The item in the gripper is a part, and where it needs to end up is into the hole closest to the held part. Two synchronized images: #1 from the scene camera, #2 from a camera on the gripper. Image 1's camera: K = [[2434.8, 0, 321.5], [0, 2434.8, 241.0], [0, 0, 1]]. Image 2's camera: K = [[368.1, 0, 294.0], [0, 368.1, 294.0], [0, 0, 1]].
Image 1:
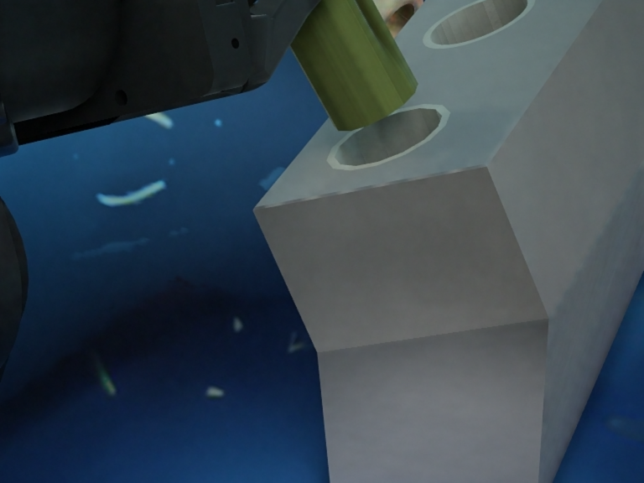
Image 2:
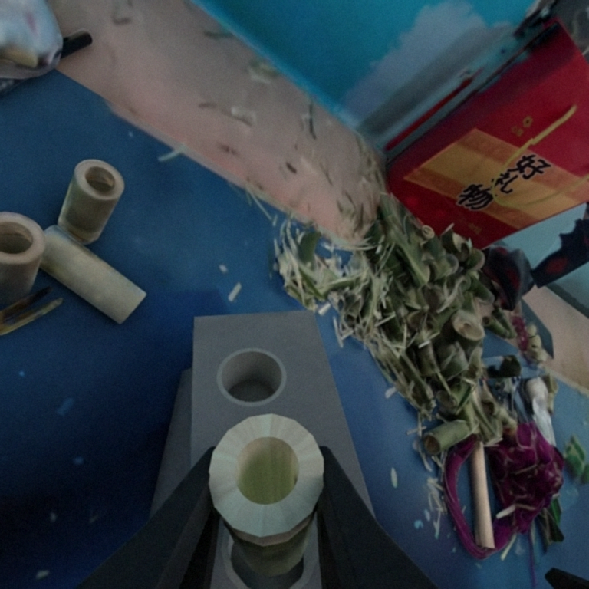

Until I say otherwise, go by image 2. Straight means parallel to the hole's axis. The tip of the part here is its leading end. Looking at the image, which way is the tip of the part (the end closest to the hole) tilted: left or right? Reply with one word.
right
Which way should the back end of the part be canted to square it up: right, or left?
It should be canted right.
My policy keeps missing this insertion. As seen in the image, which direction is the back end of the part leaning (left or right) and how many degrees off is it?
Left, 4.6 degrees
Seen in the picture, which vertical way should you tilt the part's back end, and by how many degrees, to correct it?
Up, 3.5°
